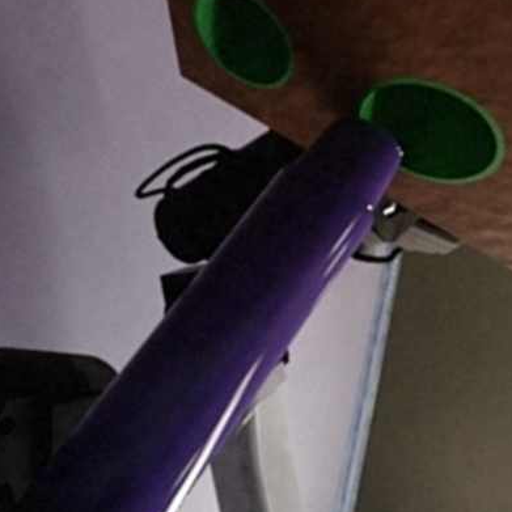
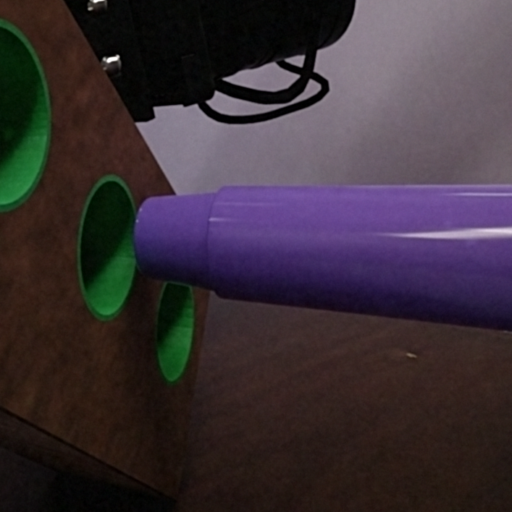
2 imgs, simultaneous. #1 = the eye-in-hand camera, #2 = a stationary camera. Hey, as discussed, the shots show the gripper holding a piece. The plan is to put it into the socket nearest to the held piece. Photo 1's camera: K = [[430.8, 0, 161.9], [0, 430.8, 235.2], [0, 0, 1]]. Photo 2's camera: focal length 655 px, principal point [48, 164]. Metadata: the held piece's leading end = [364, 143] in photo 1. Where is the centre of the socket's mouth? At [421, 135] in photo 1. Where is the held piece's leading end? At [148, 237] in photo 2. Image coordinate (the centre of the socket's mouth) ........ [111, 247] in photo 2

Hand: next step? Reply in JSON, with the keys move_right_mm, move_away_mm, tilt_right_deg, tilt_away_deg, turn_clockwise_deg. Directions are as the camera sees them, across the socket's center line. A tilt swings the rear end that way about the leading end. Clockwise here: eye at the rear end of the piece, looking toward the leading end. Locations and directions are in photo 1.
{"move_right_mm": 11.7, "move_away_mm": -9.7, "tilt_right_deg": -1, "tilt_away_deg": 1, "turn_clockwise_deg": 0}
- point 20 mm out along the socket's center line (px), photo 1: [382, 187]
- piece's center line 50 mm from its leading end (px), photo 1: [272, 267]
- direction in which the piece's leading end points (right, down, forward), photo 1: [0.62, -0.77, 0.16]
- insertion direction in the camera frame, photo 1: [0.63, -0.76, 0.15]
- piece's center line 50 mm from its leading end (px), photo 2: [329, 247]
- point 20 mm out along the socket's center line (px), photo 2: [179, 251]
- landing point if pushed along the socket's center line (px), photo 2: [132, 236]
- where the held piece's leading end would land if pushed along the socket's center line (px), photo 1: [373, 131]
